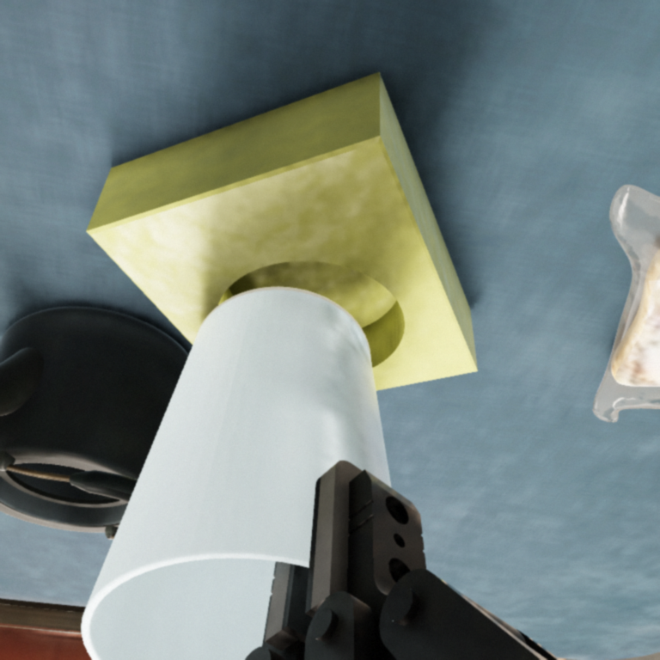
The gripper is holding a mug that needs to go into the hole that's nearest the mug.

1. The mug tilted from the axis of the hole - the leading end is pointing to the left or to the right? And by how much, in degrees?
0 deg
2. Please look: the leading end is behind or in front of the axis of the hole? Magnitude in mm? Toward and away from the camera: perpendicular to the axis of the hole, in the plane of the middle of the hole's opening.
behind, 7.8 mm
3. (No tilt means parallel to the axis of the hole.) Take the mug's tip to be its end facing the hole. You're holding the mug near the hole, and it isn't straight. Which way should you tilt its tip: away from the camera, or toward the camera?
toward
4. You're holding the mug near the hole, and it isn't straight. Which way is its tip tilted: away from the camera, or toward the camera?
away
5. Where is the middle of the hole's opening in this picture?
[310, 327]
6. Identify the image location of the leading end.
[282, 359]
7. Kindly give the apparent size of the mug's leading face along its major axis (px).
176 px
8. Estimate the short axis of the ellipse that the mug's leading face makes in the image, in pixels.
135 px
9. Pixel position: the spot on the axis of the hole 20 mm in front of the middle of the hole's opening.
[307, 373]
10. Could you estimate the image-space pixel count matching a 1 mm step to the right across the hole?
2.8
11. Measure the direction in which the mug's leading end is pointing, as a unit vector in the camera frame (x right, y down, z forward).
[0.01, -0.60, 0.80]
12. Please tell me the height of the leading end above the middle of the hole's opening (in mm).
9.5 mm
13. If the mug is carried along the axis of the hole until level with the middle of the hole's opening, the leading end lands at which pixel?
[284, 338]
